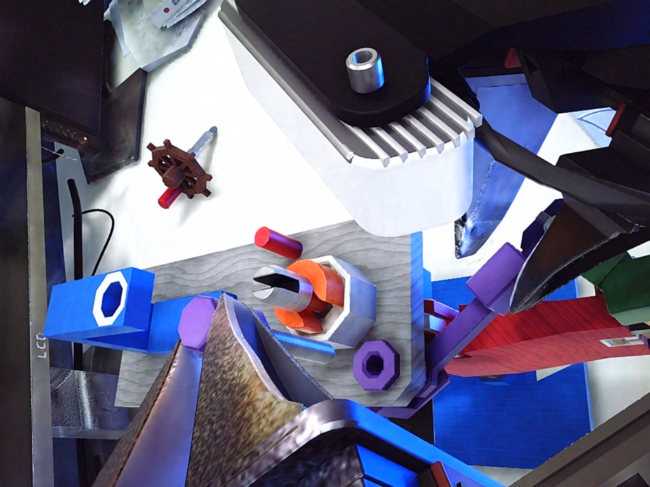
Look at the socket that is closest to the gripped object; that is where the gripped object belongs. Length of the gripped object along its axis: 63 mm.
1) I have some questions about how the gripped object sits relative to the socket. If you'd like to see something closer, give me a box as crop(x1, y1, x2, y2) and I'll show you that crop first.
crop(240, 290, 410, 460)
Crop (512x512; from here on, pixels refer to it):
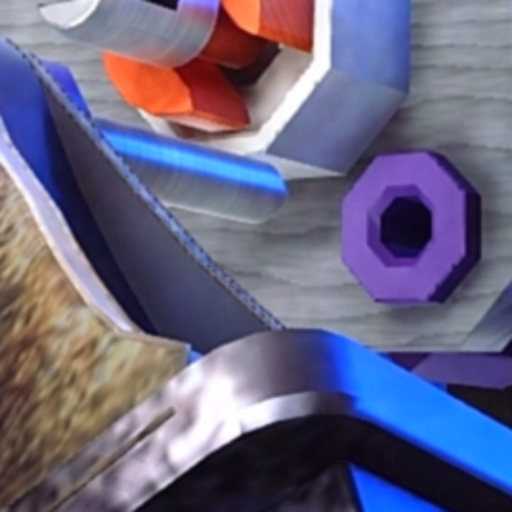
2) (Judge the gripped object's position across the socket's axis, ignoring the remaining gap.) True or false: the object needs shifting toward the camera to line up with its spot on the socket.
True
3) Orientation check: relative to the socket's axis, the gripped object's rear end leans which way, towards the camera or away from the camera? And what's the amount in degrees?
3.8° towards
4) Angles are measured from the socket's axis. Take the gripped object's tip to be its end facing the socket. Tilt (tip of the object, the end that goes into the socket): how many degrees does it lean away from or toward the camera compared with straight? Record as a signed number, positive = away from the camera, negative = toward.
3.8°
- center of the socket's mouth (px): (400, 225)
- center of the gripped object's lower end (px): (273, 196)
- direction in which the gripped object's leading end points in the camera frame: [0.56, 0.29, 0.78]
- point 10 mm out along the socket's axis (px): (354, 214)
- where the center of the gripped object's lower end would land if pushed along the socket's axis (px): (385, 221)
